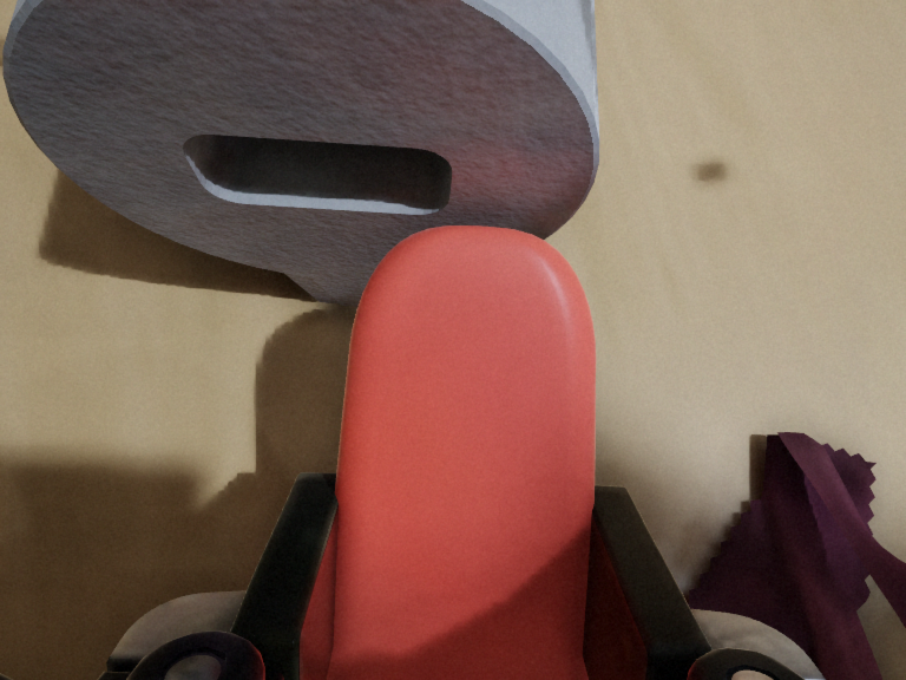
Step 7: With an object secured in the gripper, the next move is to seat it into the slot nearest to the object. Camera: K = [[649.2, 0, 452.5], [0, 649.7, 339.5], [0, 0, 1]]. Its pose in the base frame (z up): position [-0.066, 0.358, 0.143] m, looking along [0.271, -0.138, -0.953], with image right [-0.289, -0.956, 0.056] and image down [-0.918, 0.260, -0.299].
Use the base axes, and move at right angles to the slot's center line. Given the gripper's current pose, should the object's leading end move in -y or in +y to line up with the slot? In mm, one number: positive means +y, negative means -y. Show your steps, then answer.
Move right ≈ -23.2 mm, along [-0.32, -0.94, -0.06]
Move away from the camera ≈ 3.2 mm, along [0.02, 0.05, -1.00]
y: -23.2 × -0.94 + 3.2 × 0.05 = 22.0 mm
=> 22.0

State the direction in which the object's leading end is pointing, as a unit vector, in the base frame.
[0.86, -0.29, 0.41]

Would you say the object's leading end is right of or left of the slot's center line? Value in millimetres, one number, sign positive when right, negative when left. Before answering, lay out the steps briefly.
Leading end at (478, 227), slot at (323, 178)
Gap along the axis ≈ 7.6 mm
Pushed straight in, it lands at (479, 181)
Its miss has a component of 155.9 px right
Scale that way ≈ 6.73 px/mm
Offset = 155.9 / 6.73 = 23.2 mm
=> 23.2

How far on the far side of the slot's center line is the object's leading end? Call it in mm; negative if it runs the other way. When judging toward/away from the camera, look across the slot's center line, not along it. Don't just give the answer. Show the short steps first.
Leading end at (478, 227), slot at (323, 178)
Gap along the axis ≈ 7.6 mm
Pushed straight in, it lands at (479, 181)
Its miss has a component of 11.3 px toward the camera
Scale that way ≈ 3.55 px/mm
Offset = 11.3 / 3.55 = 3.2 mm
=> -3.2

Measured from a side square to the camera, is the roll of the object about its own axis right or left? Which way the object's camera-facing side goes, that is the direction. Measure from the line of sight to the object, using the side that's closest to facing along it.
right

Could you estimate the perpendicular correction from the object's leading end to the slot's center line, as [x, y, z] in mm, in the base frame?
[7.6, 22.1, -1.9]

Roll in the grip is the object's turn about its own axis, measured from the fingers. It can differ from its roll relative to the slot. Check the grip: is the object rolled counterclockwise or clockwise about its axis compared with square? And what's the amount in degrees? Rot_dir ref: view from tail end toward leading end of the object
0°

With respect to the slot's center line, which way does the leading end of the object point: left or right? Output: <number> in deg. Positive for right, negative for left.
-2

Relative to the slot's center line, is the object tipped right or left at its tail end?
right

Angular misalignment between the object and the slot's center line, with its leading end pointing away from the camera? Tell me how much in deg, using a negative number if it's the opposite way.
-24

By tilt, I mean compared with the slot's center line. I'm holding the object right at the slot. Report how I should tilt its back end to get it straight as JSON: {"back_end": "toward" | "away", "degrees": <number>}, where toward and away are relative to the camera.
{"back_end": "toward", "degrees": 24}

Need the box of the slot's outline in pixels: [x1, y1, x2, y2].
[185, 134, 451, 214]

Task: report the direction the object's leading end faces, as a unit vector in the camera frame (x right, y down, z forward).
[0.05, -0.99, -0.12]

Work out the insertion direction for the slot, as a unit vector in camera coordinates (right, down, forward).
[0.04, -0.95, 0.30]

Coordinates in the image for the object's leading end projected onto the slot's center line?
(318, 224)
